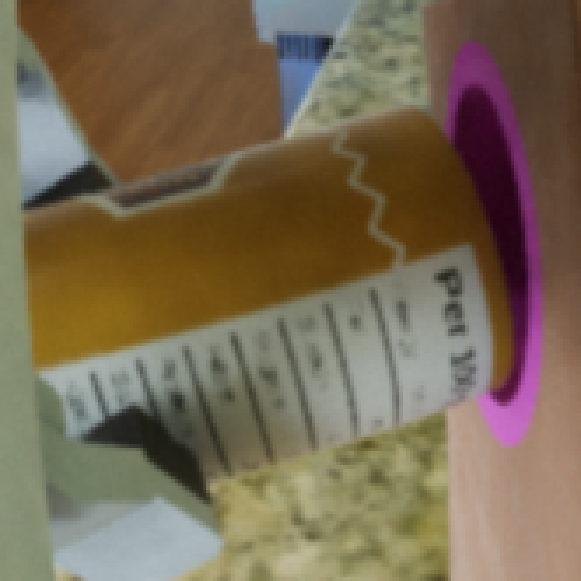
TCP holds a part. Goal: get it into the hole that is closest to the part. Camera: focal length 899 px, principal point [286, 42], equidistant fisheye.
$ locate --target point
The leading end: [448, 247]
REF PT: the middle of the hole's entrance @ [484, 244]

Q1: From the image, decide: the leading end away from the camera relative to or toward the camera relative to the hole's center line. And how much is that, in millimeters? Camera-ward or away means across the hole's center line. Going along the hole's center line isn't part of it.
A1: Can't tell exactly from this view: somewhere between 2 mm toward and 10 mm away. A closer look or another angle would help.
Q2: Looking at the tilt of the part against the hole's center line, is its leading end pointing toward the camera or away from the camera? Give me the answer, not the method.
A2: Away
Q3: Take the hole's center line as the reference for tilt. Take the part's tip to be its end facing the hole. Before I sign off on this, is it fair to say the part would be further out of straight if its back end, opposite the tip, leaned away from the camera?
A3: No
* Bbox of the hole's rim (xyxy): [451, 82, 529, 405]
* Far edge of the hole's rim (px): [455, 247]
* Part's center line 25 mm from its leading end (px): [298, 296]
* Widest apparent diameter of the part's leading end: 300 px
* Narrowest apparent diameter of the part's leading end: 83 px
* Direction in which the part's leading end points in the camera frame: [0.95, -0.26, 0.16]
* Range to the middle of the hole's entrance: 14.5 cm
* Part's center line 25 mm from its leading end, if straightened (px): [291, 261]
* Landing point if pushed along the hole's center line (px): [483, 243]
